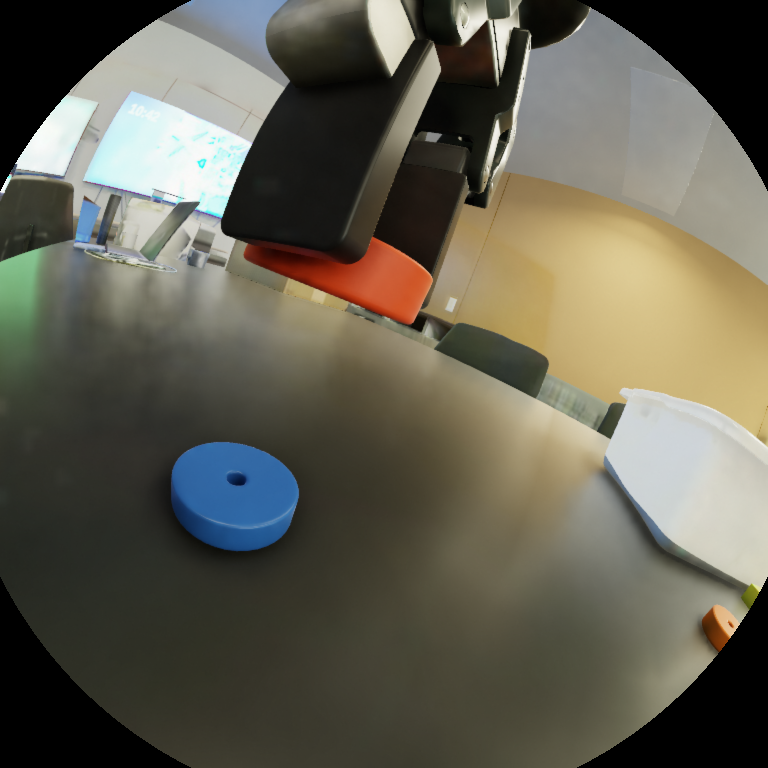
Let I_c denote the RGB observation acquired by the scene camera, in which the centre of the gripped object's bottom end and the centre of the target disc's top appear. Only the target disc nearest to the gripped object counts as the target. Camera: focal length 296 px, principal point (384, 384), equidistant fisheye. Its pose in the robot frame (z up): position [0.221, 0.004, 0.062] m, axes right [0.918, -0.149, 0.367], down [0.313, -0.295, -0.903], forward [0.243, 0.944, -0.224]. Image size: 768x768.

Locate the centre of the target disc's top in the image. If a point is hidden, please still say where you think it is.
(236, 477)

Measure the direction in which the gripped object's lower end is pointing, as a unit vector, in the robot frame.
[-0.02, 0.02, -1.00]

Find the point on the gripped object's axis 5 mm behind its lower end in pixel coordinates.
(337, 268)

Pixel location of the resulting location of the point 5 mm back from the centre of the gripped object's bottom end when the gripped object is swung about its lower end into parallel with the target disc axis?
(336, 267)

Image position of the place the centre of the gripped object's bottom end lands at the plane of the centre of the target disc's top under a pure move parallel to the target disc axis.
(264, 497)

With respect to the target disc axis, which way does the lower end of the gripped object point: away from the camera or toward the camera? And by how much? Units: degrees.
Away, 1°

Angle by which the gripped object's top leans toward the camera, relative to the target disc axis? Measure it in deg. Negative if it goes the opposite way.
1

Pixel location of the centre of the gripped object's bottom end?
(327, 291)

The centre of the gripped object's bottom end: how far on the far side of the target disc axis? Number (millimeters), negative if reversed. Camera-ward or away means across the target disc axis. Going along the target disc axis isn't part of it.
-5

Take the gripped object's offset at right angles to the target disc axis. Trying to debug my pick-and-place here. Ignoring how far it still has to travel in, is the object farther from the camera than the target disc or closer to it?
Closer

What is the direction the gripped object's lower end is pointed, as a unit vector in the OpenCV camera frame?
[-0.39, 0.89, 0.23]

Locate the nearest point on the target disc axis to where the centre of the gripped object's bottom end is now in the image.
(288, 278)

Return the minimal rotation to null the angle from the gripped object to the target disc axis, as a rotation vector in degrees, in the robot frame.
[-1, -1, 0]

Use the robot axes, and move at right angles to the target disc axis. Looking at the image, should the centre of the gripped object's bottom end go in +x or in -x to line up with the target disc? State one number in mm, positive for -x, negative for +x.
9

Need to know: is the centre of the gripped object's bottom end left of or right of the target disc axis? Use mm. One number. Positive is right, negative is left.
8

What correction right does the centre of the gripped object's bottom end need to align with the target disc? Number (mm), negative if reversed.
-8
